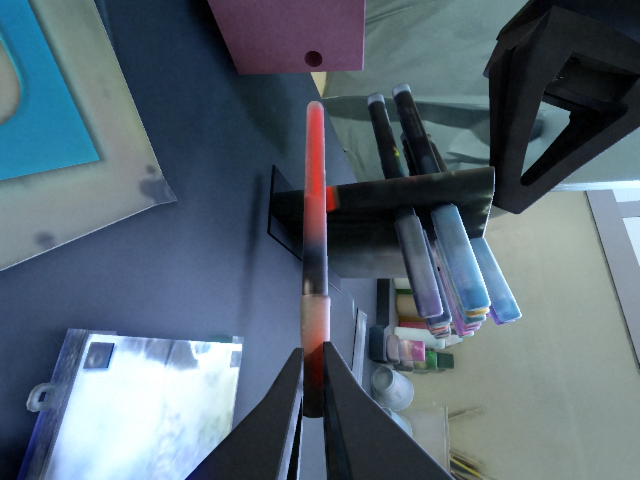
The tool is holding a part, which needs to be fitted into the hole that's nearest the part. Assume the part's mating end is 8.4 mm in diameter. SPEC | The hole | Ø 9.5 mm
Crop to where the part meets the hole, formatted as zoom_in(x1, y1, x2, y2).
zoom_in(240, 0, 420, 180)
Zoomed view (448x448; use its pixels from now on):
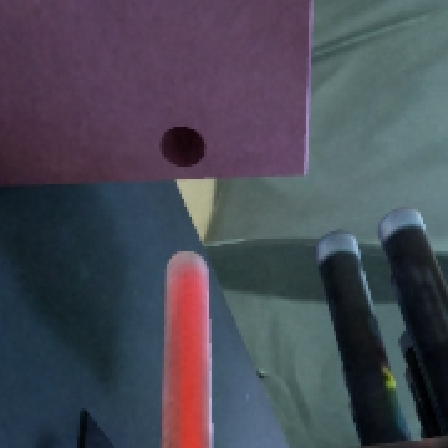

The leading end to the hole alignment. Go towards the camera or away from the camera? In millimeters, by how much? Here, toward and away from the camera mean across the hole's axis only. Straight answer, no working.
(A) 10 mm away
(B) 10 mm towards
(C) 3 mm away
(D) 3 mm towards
C

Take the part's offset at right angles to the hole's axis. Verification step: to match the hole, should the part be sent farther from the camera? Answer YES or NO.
YES

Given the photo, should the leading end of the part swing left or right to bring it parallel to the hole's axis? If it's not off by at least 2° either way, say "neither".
right

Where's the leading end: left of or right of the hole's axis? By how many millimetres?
right, 3 mm

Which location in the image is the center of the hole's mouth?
(182, 147)

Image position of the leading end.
(187, 262)

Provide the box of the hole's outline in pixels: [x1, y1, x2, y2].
[159, 126, 205, 166]

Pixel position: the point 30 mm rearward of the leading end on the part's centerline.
(186, 399)

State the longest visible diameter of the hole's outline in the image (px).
46 px

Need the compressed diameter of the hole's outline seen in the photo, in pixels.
39 px

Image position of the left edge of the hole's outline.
(159, 144)

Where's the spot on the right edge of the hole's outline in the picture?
(205, 150)

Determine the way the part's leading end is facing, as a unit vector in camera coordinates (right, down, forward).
[0.00, -0.95, 0.32]

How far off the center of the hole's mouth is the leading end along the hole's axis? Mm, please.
31 mm

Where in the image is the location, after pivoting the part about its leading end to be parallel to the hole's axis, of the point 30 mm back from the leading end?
(174, 400)

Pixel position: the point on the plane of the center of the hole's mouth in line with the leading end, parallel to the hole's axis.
(198, 137)

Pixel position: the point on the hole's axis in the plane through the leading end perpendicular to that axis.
(170, 270)
